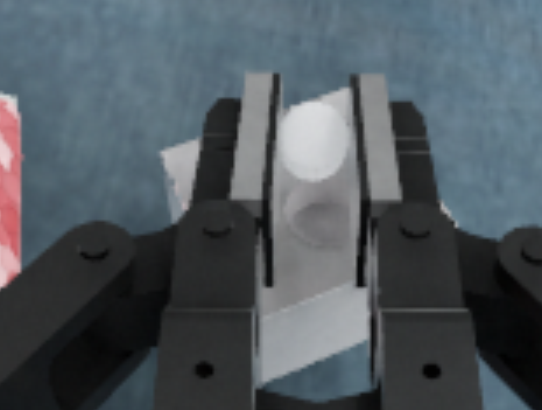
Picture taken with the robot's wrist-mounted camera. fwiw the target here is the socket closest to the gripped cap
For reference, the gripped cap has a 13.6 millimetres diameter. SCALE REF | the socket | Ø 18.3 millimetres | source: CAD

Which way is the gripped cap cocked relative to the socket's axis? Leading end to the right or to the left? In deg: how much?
left, 1.0°
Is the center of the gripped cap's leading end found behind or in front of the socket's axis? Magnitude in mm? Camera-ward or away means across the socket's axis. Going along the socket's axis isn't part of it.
behind, 7 mm
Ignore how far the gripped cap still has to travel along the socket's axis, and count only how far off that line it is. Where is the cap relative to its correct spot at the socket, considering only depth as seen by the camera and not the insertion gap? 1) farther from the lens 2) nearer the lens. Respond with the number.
1
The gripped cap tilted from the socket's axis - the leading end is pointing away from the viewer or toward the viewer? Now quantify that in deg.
away, 26.6°
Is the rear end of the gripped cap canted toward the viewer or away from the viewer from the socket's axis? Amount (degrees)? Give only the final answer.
toward, 26.6°
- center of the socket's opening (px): [327, 209]
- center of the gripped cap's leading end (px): [312, 150]
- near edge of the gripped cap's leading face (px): [311, 181]
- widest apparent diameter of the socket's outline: 83 px
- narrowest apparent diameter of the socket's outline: 69 px
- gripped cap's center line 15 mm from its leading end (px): [313, 137]
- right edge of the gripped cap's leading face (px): [344, 151]
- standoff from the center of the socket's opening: 13 mm
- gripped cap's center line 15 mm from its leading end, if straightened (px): [314, 106]
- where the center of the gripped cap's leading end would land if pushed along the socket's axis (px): [311, 184]
